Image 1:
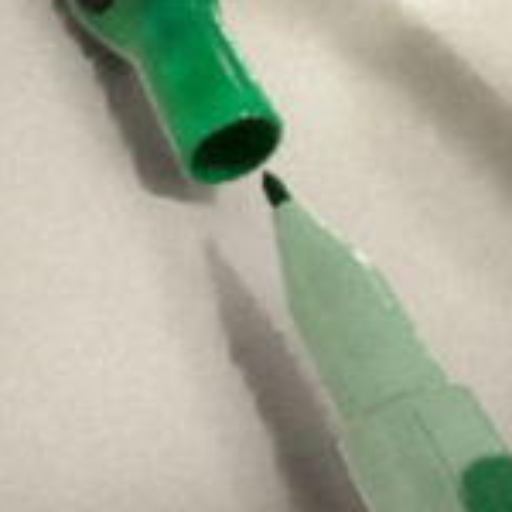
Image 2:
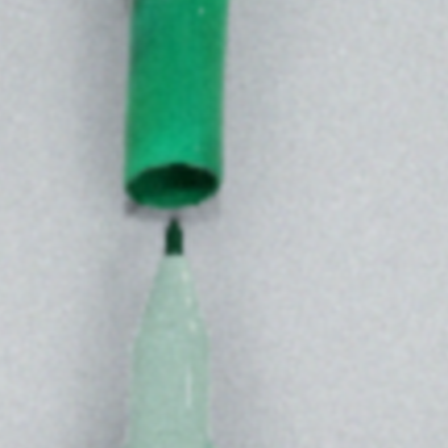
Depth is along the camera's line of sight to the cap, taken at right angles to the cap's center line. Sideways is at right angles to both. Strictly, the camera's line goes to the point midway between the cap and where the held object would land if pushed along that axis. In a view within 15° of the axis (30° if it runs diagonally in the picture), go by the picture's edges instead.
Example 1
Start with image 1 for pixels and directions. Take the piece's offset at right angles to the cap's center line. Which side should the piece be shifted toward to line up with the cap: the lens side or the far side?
the far side
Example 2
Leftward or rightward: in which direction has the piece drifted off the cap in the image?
Rightward
